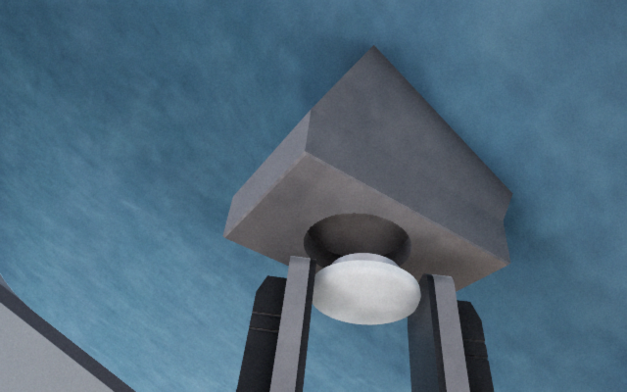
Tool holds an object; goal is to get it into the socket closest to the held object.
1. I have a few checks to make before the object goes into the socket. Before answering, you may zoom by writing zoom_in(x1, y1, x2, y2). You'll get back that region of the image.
zoom_in(280, 160, 480, 360)
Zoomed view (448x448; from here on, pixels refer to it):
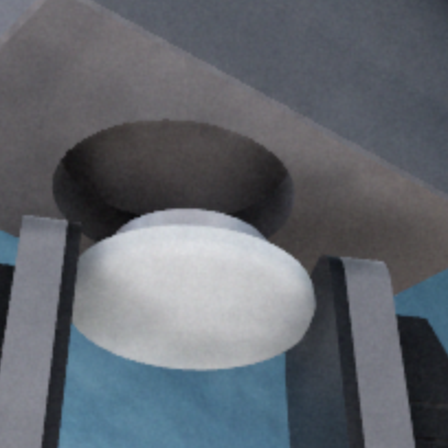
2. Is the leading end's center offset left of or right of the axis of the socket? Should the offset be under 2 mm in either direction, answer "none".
Right
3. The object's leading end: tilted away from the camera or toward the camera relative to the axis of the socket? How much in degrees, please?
Toward, 1.3 deg
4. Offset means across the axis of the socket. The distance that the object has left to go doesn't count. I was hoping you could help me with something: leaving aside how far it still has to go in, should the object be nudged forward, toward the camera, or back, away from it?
back
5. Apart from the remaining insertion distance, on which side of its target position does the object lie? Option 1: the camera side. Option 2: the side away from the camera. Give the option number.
1
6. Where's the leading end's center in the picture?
(190, 253)
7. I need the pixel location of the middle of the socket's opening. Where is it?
(172, 196)
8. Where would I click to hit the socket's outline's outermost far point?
(170, 260)
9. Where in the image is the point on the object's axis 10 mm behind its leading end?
(187, 328)
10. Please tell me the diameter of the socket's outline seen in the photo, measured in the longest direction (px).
243 px
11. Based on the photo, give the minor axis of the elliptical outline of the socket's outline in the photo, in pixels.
140 px
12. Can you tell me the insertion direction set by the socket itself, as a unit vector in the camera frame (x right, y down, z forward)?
[0.09, -0.75, 0.65]
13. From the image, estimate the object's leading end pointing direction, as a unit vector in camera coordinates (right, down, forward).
[0.09, -0.77, 0.63]
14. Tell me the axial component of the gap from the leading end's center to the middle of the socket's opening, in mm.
9.7 mm
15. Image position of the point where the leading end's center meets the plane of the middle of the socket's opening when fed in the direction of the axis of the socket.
(192, 187)
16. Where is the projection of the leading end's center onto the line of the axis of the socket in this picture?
(169, 261)
